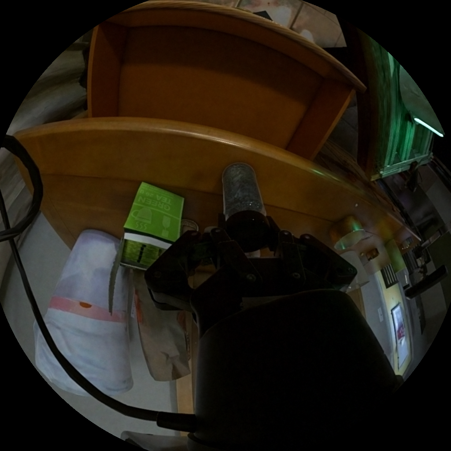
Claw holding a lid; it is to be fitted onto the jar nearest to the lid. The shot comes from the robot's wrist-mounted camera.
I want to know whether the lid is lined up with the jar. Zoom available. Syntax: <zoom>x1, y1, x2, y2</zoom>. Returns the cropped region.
<zoom>180, 170, 280, 270</zoom>
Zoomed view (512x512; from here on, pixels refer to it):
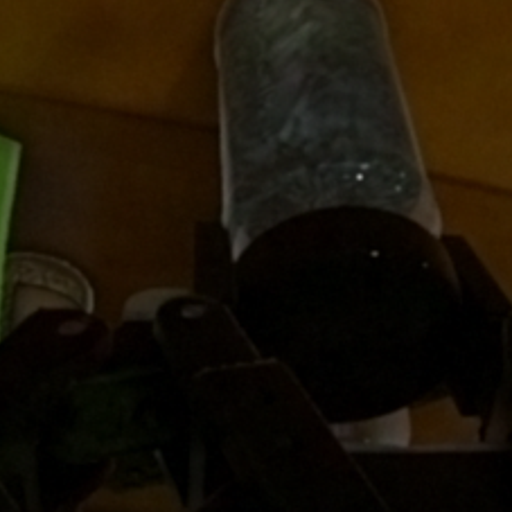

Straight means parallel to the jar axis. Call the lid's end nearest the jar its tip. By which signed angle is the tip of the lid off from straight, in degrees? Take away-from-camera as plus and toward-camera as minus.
+11°

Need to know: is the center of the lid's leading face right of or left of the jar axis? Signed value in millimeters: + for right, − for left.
-0.3

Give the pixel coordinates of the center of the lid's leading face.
(339, 299)

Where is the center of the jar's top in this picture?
(333, 246)

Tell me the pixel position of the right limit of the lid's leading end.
(455, 281)

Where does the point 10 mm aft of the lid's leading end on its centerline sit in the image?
(345, 337)

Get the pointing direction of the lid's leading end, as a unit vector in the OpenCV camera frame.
[-0.01, -0.67, 0.75]

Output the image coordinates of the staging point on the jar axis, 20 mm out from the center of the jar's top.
(345, 329)

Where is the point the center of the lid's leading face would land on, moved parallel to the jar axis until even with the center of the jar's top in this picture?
(331, 246)

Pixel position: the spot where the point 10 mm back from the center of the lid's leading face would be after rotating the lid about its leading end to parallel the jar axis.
(345, 343)

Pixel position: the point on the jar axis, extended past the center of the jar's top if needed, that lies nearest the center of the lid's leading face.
(341, 299)

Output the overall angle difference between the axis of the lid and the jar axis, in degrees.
11°
